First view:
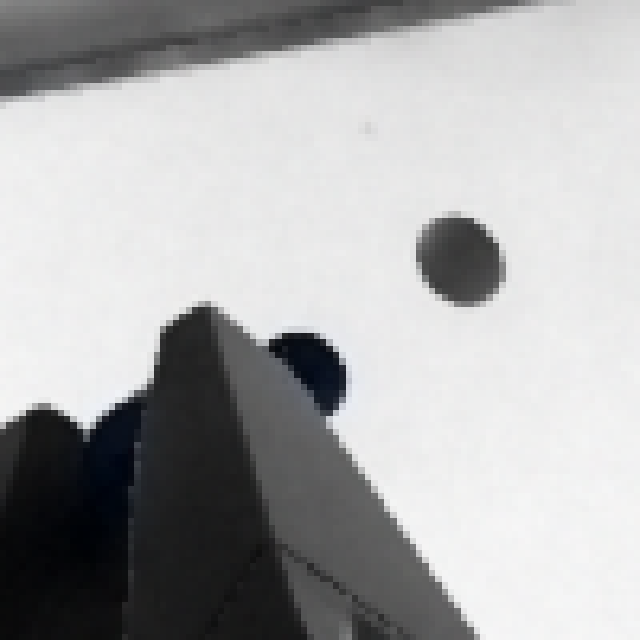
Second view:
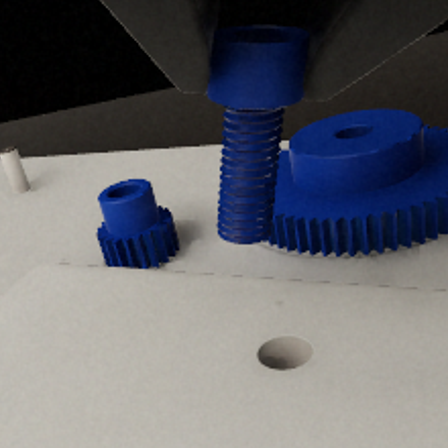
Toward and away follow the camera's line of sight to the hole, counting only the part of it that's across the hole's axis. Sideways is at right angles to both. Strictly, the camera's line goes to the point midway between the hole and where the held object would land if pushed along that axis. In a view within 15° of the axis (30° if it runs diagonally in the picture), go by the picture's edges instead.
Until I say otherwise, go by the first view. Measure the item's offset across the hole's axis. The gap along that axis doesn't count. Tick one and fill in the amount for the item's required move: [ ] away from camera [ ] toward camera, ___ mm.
Toward camera, 3.0 mm
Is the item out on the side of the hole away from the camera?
Yes
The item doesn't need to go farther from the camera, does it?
No, it doesn't.
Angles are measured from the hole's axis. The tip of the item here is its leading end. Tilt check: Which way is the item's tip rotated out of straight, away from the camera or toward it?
The tip is rotated 14° away from the camera.
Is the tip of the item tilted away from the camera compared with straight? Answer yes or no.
yes
